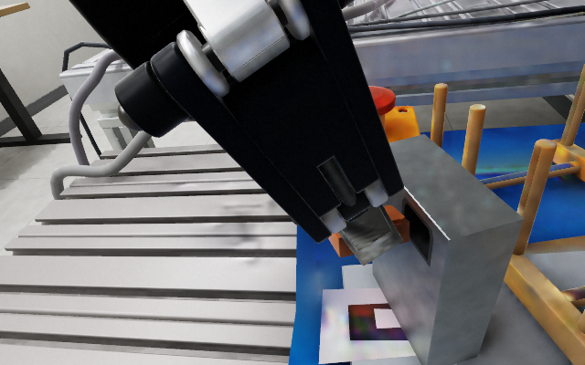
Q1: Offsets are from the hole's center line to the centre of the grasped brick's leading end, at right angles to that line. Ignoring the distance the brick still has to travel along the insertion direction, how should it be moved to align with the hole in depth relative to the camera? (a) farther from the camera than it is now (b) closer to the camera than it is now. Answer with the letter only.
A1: b

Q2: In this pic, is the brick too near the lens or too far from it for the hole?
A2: Too far

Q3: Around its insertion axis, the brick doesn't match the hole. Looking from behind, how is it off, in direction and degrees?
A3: Counter-clockwise by 14°

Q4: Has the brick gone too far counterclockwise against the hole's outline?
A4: Yes

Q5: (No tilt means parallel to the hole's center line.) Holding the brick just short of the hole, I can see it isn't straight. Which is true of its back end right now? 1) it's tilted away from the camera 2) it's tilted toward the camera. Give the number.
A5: 2

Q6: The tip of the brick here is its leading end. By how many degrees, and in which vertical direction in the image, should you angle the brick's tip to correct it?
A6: 3° up

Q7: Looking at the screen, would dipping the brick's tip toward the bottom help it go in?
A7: No

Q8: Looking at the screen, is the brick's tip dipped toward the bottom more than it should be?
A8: Yes

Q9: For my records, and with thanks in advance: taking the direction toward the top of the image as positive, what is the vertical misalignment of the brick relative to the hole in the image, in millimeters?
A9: +5 mm

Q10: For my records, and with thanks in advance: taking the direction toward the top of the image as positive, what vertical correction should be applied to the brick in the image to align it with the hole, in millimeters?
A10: -5 mm
